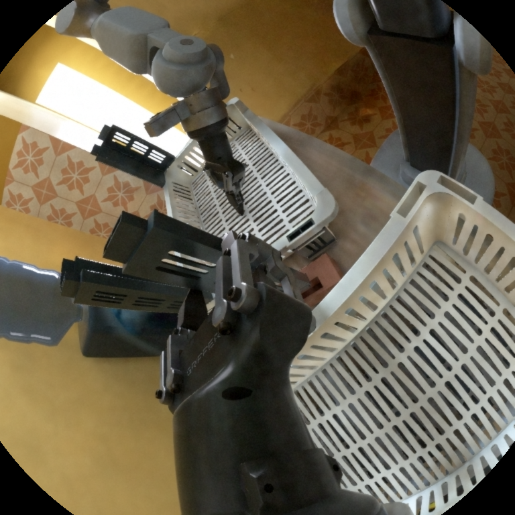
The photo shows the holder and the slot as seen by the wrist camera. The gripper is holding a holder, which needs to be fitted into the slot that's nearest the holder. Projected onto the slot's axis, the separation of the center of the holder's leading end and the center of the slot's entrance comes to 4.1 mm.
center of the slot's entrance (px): (303, 292)
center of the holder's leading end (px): (297, 291)
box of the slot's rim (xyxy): [284, 276, 323, 307]
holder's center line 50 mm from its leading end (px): (276, 285)
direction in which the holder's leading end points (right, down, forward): [0.63, 0.25, 0.73]
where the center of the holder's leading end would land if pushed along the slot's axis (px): (299, 291)
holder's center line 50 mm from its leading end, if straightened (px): (279, 287)

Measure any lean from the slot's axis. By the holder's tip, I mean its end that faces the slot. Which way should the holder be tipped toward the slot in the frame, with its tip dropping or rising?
rising

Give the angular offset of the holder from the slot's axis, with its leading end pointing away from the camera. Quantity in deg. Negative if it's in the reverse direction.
-5

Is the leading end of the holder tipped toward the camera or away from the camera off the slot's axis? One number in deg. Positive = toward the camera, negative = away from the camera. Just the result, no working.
5

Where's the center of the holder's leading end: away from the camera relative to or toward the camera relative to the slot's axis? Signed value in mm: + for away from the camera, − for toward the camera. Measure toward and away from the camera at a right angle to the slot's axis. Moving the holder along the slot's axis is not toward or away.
6.1

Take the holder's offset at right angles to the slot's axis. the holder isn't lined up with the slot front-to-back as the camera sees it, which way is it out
back, away from the camera
